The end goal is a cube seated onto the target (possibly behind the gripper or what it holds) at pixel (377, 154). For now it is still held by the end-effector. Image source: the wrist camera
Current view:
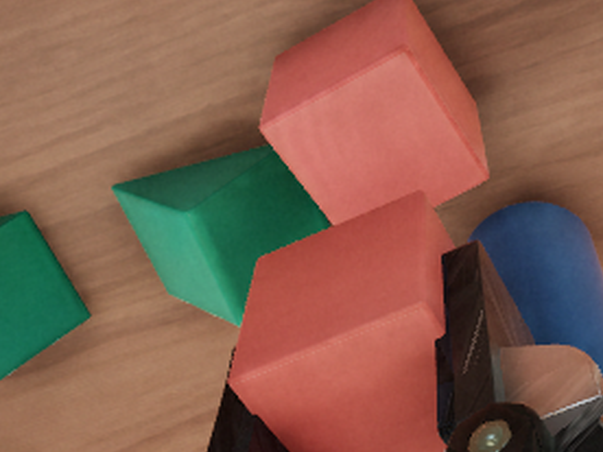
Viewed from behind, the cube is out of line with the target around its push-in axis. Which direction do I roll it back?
Counterclockwise
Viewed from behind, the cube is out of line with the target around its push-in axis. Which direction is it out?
Clockwise
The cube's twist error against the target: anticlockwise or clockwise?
The twist error is clockwise.
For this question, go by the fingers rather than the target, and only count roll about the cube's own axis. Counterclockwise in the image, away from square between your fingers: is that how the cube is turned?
No
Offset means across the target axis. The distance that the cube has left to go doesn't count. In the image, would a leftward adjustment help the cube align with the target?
Yes
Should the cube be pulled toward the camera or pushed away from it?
pulled
